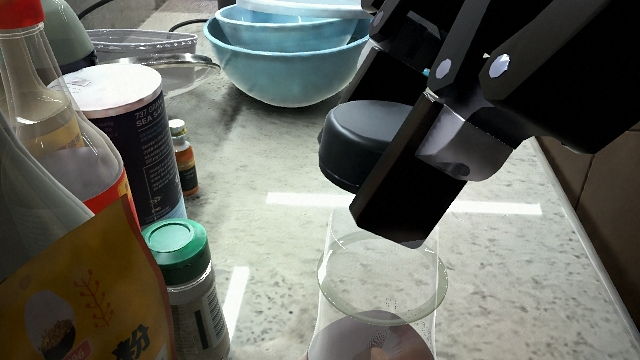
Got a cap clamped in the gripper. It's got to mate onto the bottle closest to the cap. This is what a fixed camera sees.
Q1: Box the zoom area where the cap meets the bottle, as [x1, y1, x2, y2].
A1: [290, 100, 500, 310]
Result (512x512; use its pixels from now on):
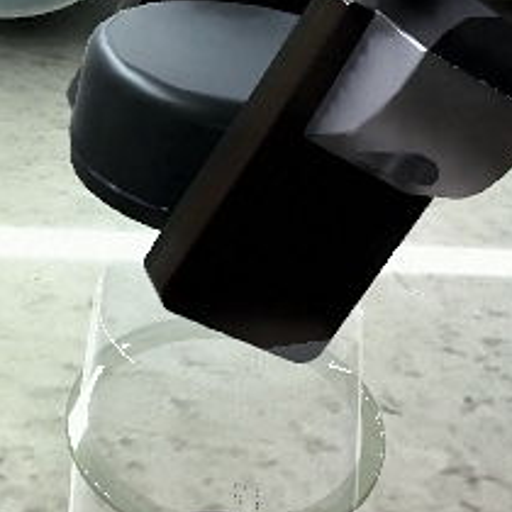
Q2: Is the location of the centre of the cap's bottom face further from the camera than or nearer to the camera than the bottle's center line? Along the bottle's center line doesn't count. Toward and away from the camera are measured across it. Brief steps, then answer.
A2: Bottom at (225, 172), bottle at (227, 298)
Gap along the axis ≈ 5.2 mm
Pushed straight on, it lands at (223, 206)
Its miss has a component of 91.2 px further from the camera
Scale that way ≈ 4.94 px/mm
Offset = 91.2 / 4.94 = 18.5 mm
Answer: further
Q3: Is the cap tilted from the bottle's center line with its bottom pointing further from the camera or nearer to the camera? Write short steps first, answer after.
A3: Bottom at (225, 172)
10 mm back along its center line: (239, 98)
If it were straight, that would be at (230, 102)
The difference has a component of 5.5 px further from the camera
At about 4.16 px/mm, that's 5.5 / 4.16 = 1.3 mm
Its top leans asin(1.3 / 10) = 7° that way, so its bottom points nearer to the camera
Answer: nearer
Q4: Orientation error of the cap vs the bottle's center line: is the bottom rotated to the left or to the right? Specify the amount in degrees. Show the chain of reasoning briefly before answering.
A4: Bottom at (225, 172)
10 mm back along its center line: (239, 98)
If it were straight, that would be at (230, 102)
The difference has a component of 8.7 px to the right
At about 8.37 px/mm, that's 8.7 / 8.37 = 1.0 mm
Its top leans asin(1.0 / 10) = 6° that way, so its bottom points to the left
Answer: 6° left
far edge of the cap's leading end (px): (229, 110)
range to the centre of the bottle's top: 15.0 cm
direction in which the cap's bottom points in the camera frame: [-0.12, 0.88, 0.46]
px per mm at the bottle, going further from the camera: 5.5
